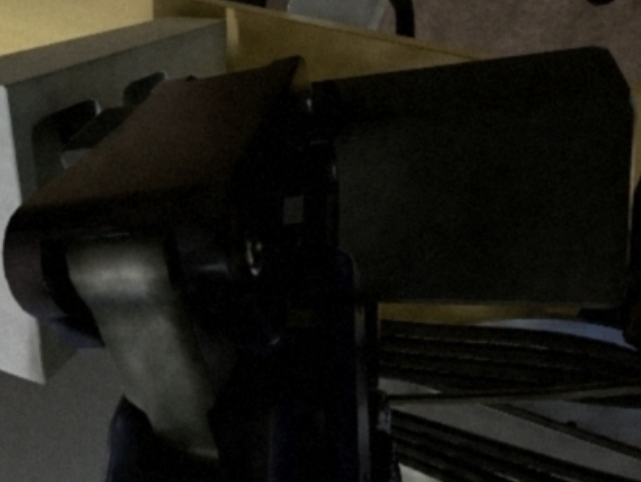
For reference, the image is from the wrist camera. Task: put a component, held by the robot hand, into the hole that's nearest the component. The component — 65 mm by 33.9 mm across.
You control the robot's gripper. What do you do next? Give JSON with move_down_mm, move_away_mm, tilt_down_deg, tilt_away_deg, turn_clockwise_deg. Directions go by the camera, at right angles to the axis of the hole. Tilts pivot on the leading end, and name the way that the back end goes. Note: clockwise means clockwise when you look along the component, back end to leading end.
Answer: {"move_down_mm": 0.8, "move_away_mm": -4.7, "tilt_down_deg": 12, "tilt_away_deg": 5, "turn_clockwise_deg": 12}
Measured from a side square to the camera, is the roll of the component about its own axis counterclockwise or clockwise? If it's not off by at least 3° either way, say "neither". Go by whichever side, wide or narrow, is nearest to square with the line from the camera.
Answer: Counterclockwise
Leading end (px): [111, 203]
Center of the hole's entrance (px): [75, 198]
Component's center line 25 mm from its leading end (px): [170, 200]
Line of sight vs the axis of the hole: 55°
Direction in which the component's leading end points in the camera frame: [-0.92, 0.07, 0.40]
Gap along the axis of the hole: 12.3 mm
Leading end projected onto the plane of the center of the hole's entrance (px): [83, 197]
